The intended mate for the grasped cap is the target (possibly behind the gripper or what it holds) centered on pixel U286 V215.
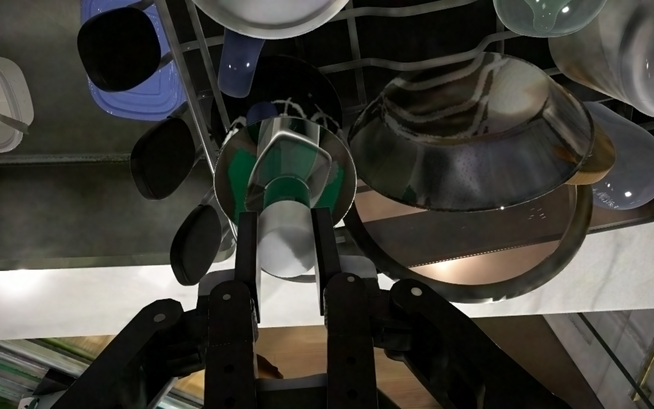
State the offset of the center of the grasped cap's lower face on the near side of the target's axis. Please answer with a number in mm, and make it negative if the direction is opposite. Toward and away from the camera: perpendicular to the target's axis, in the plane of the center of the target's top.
3
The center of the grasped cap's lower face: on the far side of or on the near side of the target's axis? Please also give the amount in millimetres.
3 mm to the near side
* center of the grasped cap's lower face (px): [287, 225]
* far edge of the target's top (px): [286, 235]
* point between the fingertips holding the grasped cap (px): [286, 226]
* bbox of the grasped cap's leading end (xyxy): [257, 200, 317, 250]
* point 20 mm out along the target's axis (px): [286, 241]
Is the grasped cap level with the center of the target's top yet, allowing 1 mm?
no
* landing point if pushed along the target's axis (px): [287, 208]
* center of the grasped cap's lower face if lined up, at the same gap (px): [286, 232]
